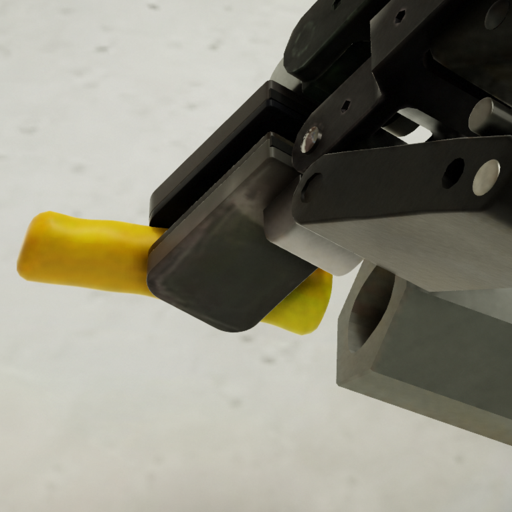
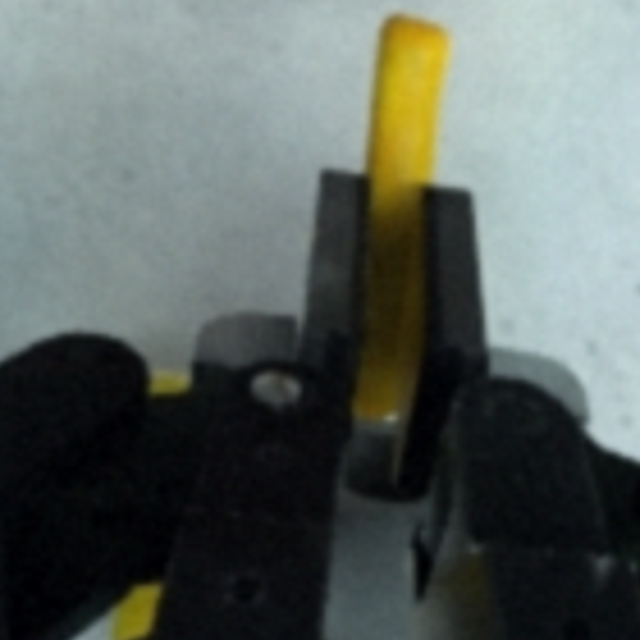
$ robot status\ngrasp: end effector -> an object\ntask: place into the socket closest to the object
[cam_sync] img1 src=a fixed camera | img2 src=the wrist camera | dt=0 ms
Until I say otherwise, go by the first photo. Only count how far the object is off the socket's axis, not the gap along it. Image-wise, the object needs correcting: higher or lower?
Higher
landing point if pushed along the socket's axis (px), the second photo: (347,466)
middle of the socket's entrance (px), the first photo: (371,303)
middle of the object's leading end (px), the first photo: (327,300)
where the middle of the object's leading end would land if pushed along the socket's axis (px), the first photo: (375,317)
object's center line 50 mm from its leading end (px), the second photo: (416,43)
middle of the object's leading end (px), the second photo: (359,409)
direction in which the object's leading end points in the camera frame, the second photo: [-0.15, 0.97, 0.21]
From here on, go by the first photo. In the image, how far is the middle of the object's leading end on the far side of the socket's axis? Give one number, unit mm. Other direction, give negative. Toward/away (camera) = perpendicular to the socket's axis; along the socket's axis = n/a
-5
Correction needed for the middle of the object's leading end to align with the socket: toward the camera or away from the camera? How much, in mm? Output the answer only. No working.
away, 5 mm
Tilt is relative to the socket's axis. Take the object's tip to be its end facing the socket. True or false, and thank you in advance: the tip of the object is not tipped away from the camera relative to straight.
True
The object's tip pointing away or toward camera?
toward
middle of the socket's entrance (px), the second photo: (382,465)
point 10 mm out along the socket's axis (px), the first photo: (319,284)
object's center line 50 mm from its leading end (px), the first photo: (40,245)
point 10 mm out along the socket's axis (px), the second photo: (395,404)
